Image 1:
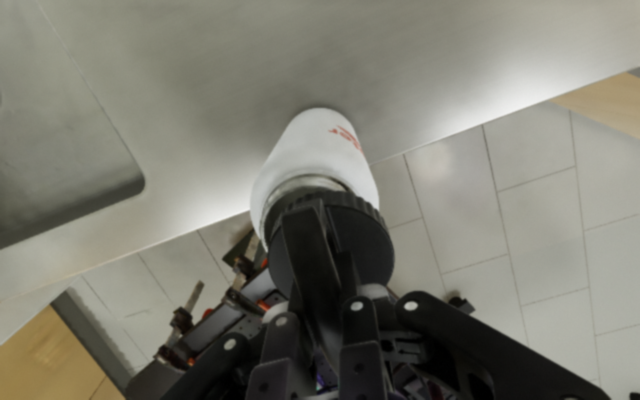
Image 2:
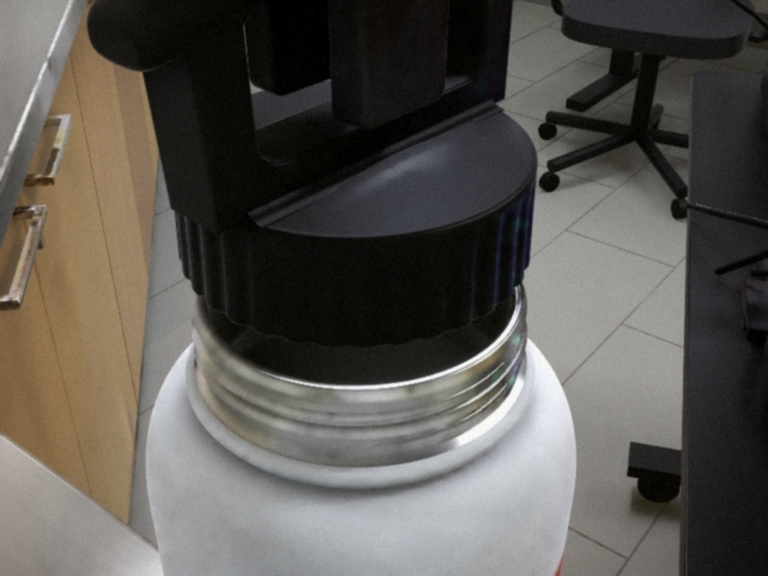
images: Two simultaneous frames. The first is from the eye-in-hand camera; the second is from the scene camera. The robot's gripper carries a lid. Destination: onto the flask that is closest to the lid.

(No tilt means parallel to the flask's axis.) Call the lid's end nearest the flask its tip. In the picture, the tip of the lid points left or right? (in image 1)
right
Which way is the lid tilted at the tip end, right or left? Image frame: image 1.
Right
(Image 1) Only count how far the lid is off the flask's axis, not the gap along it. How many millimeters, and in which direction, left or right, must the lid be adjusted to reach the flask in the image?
11.0 mm, left
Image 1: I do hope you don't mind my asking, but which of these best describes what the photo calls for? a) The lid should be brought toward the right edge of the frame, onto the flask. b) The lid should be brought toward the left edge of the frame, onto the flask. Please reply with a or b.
b
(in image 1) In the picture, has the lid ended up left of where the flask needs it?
No
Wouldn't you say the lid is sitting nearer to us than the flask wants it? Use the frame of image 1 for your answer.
No
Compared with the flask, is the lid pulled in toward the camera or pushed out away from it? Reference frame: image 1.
Pushed out
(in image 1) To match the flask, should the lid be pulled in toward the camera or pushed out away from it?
Pulled in
